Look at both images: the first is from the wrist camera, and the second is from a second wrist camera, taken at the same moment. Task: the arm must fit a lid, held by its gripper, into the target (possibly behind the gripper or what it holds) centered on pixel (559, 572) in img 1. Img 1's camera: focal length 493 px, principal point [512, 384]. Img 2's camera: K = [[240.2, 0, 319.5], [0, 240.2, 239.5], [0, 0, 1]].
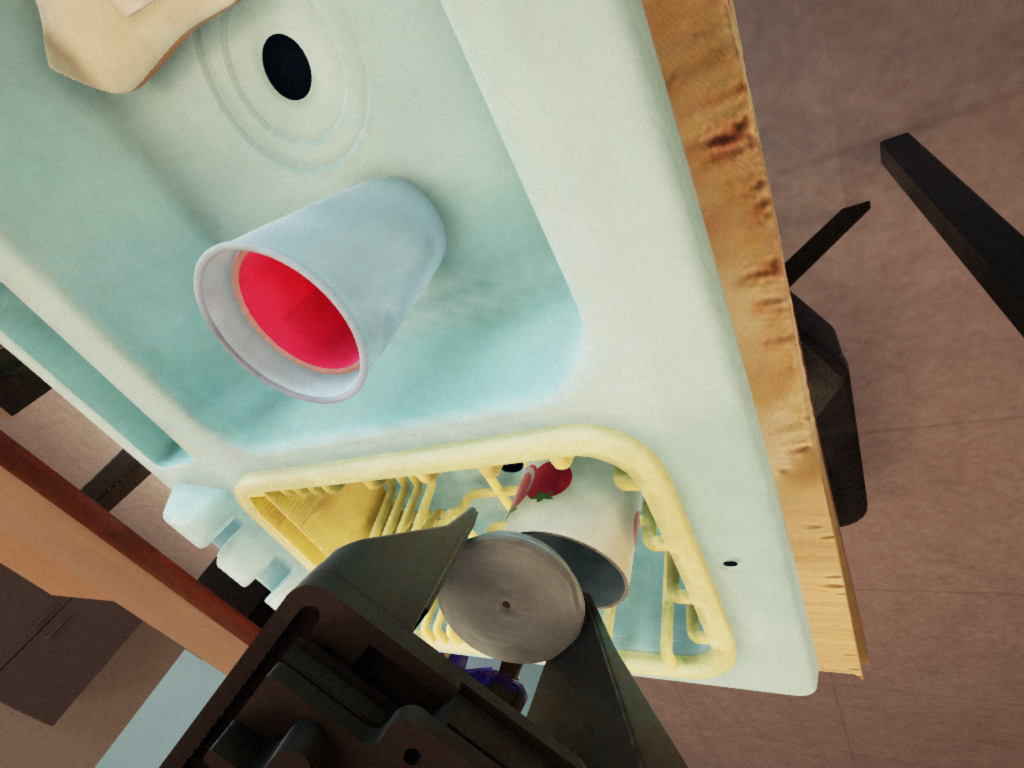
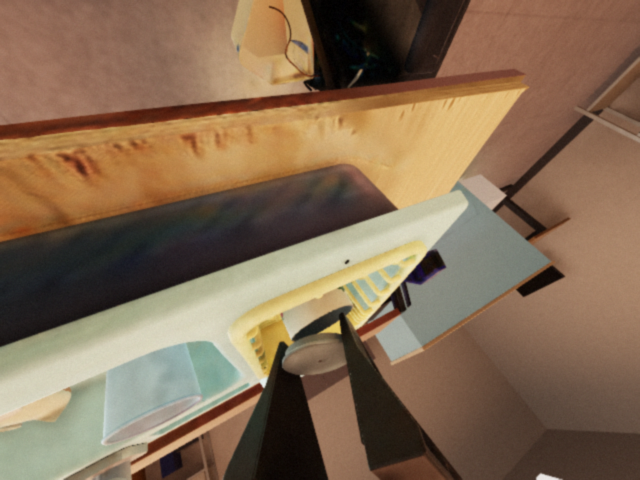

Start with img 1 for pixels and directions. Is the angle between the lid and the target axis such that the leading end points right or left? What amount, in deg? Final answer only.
Left, 0.5°

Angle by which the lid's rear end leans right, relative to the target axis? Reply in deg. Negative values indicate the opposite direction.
0.5

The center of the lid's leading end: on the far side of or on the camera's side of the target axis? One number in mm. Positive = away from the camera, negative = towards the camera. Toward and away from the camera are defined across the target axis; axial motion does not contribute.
-0.9

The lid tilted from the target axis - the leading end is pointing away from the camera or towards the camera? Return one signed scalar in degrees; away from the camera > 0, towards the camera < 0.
22.8

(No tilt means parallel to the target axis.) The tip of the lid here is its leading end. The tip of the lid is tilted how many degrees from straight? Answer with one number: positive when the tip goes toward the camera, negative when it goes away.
-22.8°
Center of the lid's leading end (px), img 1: [512, 587]
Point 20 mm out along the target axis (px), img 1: [544, 632]
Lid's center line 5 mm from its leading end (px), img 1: [508, 598]
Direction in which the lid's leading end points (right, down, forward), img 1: [0.23, -0.29, 0.93]
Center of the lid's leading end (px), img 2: [318, 348]
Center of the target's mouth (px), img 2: [323, 323]
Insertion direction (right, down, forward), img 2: [-0.46, -0.75, 0.47]
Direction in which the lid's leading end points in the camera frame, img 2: [-0.17, -0.66, 0.73]
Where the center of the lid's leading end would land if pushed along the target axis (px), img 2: [310, 333]
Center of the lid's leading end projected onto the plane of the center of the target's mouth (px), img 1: [522, 558]

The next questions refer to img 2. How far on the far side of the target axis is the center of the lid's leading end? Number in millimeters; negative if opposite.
8.4

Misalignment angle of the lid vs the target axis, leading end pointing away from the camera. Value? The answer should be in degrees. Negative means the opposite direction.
17.3

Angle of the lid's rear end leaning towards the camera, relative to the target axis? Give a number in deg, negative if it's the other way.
17.3

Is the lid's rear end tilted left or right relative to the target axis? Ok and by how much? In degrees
Left, 15.1°
